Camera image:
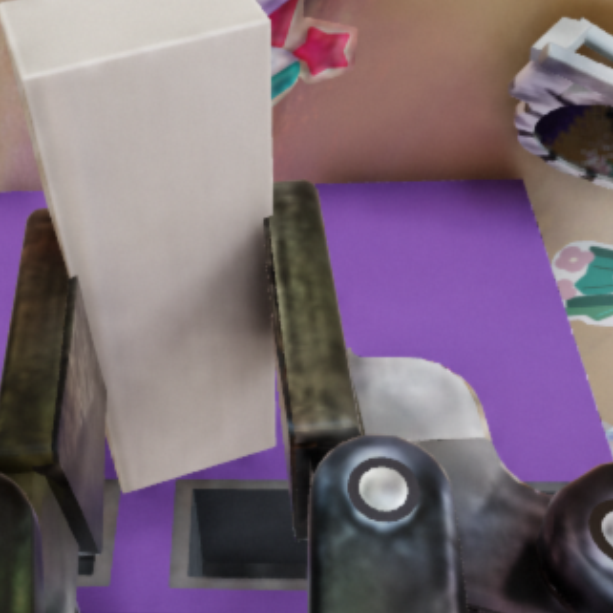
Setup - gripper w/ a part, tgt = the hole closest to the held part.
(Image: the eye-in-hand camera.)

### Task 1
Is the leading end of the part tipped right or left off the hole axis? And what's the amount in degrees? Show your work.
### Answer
Leading end at (186, 432)
50 mm back along its center line: (154, 196)
If it were straight, that would be at (153, 191)
The difference has a component of 0.5 px right
At about 8.4 px/mm, that's 0.5 / 8.4 = 0.1 mm
Its rear end leans asin(0.1 / 50) = 0° that way
=> 0 degrees
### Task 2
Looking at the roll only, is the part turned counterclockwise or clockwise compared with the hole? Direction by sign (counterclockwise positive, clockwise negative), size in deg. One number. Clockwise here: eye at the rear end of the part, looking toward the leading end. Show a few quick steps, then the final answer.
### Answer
Across its leading end, its midline runs from (111, 455) to (259, 409)
Matched to the hole, that would run from (109, 431) to (264, 432)
So it's rolled about 20° counterclockwise
=> 20
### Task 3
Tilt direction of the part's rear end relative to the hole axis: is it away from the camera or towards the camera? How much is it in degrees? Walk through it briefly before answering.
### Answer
Leading end at (186, 432)
50 mm back along its center line: (154, 196)
If it were straight, that would be at (153, 191)
The difference has a component of 4.7 px towards the camera
At about 5.49 px/mm, that's 4.7 / 5.49 = 0.9 mm
Its rear end leans asin(0.9 / 50) = 1° that way, so its leading end points away from the camera
=> Towards, 1 degree
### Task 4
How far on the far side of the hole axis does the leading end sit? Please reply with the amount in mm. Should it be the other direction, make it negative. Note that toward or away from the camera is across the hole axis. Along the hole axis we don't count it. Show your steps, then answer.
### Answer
Leading end at (186, 432), hole at (266, 532)
Gap along the axis ≈ 26.3 mm
Pushed straight in, it lands at (198, 517)
Its miss has a component of 20.5 px away from the camera
Scale that way ≈ 5.21 px/mm
Offset = 20.5 / 5.21 = 3.9 mm
=> 3.9
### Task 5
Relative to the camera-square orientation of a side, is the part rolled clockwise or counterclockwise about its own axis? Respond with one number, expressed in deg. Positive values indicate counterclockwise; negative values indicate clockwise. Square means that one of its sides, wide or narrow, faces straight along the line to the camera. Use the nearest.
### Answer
11
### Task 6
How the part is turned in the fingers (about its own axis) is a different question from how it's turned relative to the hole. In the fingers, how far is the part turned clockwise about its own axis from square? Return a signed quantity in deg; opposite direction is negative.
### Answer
-16
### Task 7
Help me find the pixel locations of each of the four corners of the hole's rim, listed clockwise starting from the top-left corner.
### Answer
(192, 488), (340, 489), (347, 580), (187, 577)
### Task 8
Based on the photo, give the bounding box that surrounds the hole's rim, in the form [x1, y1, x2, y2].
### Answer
[187, 488, 347, 580]
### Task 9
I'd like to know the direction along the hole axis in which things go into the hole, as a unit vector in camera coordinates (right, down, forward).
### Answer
[0.08, 0.71, 0.70]
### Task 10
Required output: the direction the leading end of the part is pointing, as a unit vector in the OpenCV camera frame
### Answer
[0.08, 0.70, 0.71]
